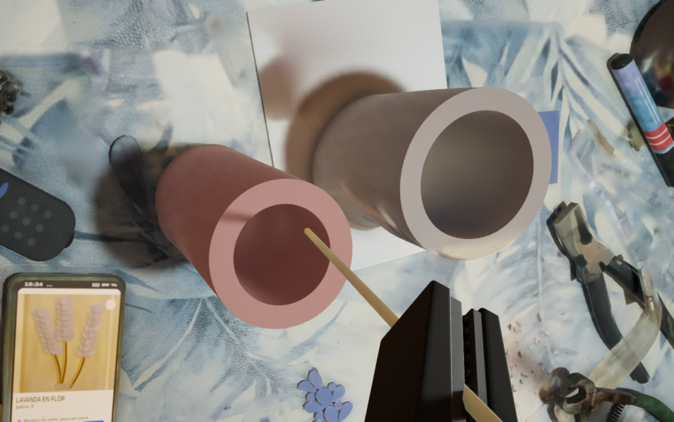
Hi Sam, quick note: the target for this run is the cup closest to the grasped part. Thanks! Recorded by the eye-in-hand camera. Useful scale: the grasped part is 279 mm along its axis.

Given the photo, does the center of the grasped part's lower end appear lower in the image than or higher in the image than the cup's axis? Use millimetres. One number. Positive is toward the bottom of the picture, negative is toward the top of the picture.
-17.3
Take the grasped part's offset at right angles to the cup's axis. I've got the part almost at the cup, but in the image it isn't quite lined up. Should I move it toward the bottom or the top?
bottom
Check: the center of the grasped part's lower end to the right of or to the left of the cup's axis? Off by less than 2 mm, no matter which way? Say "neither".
right
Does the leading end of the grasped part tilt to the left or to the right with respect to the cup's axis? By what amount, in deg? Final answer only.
right, 12°
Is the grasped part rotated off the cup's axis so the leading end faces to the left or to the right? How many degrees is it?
right, 12°
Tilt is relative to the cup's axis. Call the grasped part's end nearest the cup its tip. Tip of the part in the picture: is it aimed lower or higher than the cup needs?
lower
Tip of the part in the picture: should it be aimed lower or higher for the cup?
higher
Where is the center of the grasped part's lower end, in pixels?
(307, 231)
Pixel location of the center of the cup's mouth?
(283, 255)
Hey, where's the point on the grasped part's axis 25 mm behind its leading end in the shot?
(313, 237)
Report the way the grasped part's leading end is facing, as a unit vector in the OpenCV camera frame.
[-0.15, -0.10, 0.98]
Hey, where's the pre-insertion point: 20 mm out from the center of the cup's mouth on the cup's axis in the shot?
(295, 265)
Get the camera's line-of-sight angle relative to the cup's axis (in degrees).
22°
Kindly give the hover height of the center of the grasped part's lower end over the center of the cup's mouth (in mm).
21.9 mm
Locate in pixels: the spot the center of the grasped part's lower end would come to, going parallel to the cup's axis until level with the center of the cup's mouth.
(293, 221)
